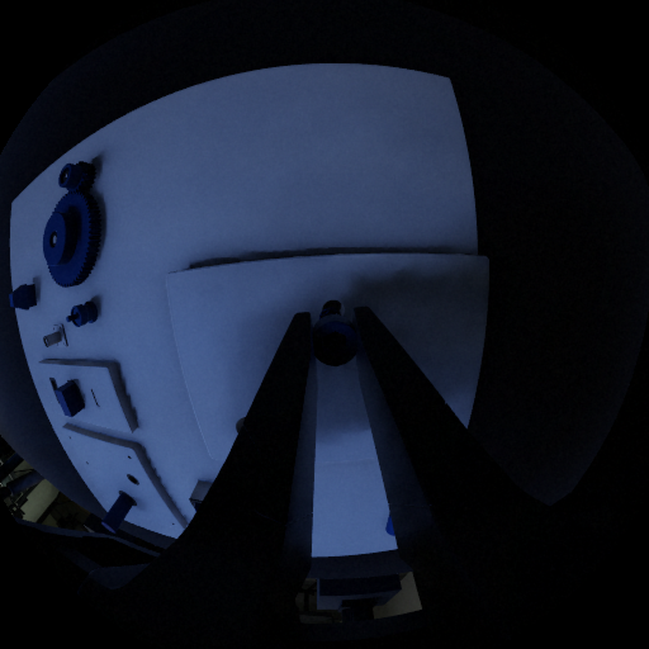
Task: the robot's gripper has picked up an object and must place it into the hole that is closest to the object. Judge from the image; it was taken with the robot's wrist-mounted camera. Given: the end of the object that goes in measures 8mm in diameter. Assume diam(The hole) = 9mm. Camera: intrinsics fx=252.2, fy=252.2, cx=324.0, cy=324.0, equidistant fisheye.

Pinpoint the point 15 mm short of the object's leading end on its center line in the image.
(332, 329)
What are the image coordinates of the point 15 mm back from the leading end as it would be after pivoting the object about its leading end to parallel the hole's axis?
(332, 328)
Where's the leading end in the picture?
(330, 317)
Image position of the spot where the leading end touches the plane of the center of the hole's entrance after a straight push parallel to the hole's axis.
(329, 311)
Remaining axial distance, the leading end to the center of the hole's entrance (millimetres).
Unclear from nearly end-on: probably 5 to 17 mm. A side view would settle it.
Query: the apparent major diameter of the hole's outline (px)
22
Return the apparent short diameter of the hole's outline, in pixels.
21
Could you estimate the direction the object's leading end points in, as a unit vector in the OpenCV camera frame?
[-0.02, -0.28, 0.96]
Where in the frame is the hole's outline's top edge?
(333, 300)
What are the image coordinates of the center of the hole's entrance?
(333, 311)
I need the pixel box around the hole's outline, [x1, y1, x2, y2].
[322, 300, 344, 321]
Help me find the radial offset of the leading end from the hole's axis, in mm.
1.7
